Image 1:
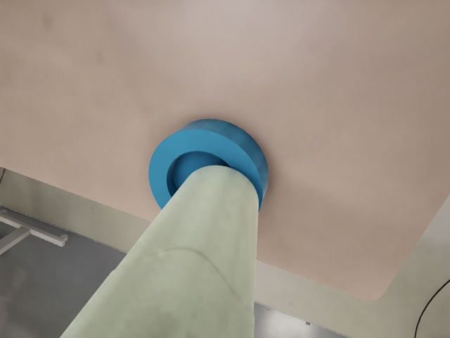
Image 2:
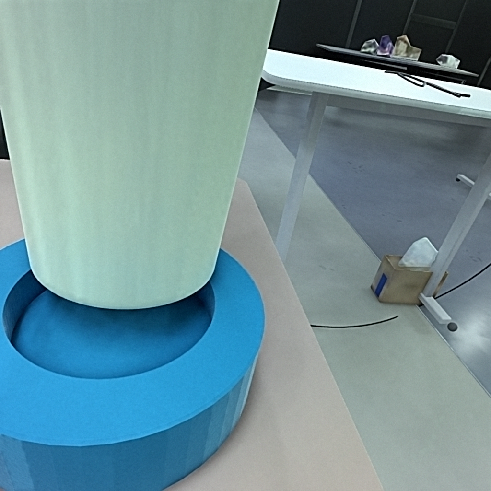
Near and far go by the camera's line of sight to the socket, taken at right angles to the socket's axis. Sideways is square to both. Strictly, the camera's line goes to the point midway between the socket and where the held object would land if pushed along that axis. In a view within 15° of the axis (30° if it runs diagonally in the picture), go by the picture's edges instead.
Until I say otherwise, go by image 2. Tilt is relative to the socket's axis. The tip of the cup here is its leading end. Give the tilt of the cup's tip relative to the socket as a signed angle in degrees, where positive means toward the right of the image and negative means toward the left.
-2°
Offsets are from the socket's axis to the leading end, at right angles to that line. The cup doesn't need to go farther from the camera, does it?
No, it doesn't.
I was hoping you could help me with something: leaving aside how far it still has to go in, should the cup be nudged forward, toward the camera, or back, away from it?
forward
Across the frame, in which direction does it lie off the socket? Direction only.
right
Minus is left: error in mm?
4 mm
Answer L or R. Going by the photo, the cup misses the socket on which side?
R
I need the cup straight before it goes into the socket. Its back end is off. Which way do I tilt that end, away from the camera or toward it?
Toward the camera.
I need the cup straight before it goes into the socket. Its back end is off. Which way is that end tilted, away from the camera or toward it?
Away from the camera.
